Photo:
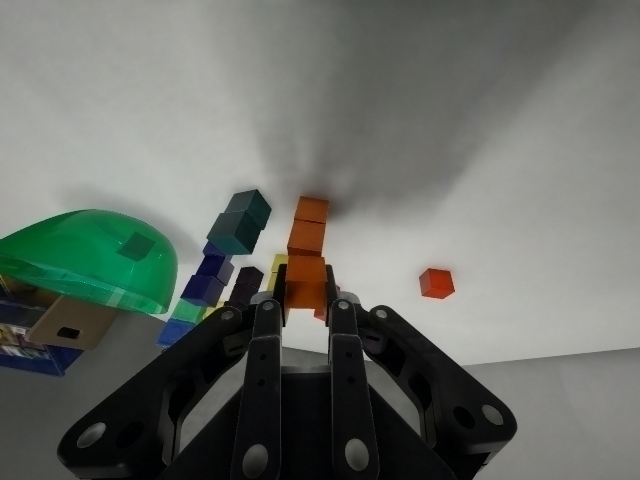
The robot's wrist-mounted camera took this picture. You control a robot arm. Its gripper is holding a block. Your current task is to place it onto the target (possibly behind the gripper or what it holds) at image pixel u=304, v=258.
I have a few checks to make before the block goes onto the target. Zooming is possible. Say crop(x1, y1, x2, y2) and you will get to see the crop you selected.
crop(250, 220, 350, 320)
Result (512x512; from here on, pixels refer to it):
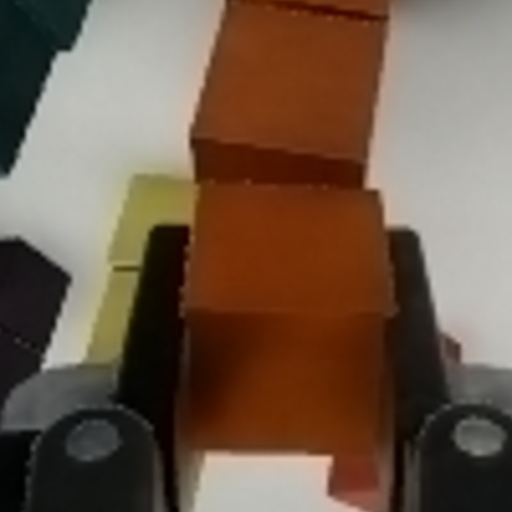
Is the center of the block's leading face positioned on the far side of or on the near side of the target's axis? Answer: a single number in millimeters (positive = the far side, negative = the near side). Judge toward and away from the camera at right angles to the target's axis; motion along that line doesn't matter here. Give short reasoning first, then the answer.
Leading end at [285, 253], target at [277, 195]
Gap along the axis ≈ 9.4 mm
Pushed straight on, it lands at [296, 197]
Its miss has a component of 1.6 px to the near side
Scale that way ≈ 3.26 px/mm
Offset = 1.6 / 3.26 = 0.5 mm
=> -0.5
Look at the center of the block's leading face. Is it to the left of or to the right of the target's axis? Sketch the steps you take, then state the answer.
Leading end at [285, 253], target at [277, 195]
Gap along the axis ≈ 9.4 mm
Pushed straight on, it lands at [296, 197]
Its miss has a component of 19.3 px right
Scale that way ≈ 6.71 px/mm
Offset = 19.3 / 6.71 = 2.9 mm
=> right
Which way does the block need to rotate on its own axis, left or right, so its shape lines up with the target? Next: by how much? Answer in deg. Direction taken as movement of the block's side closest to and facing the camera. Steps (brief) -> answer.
Across its leading end, its midline runs from [195, 250] to [373, 256]
Matched to the target, that would run from [195, 252] to [374, 255]
So it's rolled about 1° right
=> left, 1°
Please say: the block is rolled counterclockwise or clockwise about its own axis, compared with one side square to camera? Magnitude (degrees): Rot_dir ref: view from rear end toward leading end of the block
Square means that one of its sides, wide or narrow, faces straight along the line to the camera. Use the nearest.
clockwise, 3°
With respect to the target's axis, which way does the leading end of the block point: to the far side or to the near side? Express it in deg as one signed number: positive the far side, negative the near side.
24
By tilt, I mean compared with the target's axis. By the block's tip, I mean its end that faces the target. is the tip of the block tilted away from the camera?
yes
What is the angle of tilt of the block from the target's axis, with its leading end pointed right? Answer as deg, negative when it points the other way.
-7
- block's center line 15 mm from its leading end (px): [284, 328]
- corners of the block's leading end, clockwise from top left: [196, 178], [382, 186], [365, 321], [195, 316]
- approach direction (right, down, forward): [0.14, -0.81, 0.57]
